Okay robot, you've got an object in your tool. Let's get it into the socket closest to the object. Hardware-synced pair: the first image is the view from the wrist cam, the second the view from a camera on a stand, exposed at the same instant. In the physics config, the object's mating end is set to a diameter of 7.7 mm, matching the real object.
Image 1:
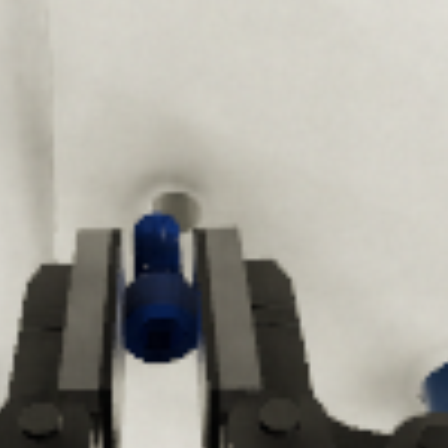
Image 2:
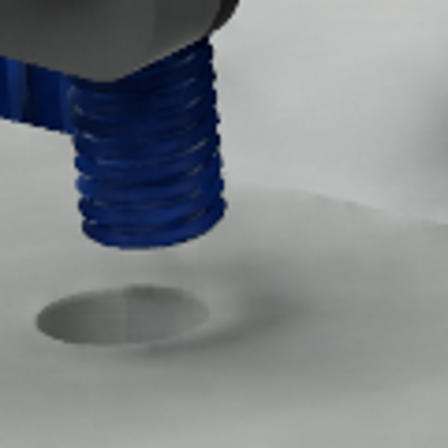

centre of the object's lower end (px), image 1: (156, 230)
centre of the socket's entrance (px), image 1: (174, 214)
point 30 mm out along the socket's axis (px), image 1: (166, 339)
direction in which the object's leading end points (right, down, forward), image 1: [-0.01, -0.37, 0.93]
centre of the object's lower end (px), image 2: (153, 218)
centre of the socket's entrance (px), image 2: (123, 312)
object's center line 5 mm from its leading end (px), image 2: (145, 132)
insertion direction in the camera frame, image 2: [0.06, 0.95, 0.31]
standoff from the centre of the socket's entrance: 4 mm
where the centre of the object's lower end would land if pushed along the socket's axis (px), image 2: (159, 295)
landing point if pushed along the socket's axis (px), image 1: (157, 214)

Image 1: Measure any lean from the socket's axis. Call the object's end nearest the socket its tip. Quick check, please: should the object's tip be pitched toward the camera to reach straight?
Yes

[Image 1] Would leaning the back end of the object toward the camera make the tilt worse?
Yes

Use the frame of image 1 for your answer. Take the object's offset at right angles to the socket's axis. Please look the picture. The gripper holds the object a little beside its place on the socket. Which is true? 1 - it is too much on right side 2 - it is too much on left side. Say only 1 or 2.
2

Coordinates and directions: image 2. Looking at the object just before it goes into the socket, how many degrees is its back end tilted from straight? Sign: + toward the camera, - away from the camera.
+6°
